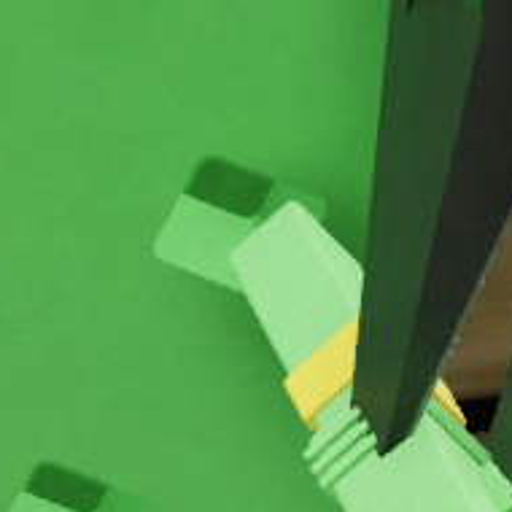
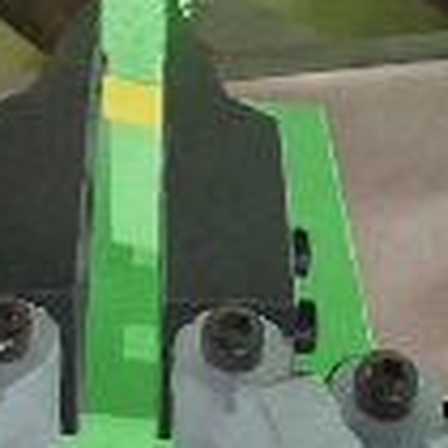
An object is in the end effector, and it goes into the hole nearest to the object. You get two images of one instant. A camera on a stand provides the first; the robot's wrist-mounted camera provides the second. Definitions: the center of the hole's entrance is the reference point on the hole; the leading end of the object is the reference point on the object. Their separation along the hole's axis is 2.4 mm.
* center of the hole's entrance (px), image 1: (240, 228)
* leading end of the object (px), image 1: (291, 261)
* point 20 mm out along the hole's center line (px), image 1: (278, 371)
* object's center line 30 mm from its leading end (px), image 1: (403, 460)
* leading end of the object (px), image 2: (143, 237)
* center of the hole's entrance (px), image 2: (166, 254)
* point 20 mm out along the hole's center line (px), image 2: (177, 118)
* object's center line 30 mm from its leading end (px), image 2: (141, 34)
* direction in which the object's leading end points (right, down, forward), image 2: [0.01, 0.93, 0.35]
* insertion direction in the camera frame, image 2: [-0.07, 0.96, 0.28]
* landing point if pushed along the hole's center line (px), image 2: (142, 252)
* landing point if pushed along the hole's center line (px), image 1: (287, 244)
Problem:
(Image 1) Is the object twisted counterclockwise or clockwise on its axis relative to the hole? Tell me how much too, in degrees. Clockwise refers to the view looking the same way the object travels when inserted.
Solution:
clockwise, 23°
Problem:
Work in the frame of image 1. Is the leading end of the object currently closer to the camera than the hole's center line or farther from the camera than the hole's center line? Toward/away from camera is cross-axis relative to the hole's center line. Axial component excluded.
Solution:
farther
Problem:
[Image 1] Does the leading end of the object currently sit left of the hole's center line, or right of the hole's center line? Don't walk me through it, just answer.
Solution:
right
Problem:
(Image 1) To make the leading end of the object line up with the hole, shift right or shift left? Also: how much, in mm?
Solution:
left, 2.6 mm
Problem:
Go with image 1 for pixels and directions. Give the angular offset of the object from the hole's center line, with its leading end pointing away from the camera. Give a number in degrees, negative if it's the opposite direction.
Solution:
1
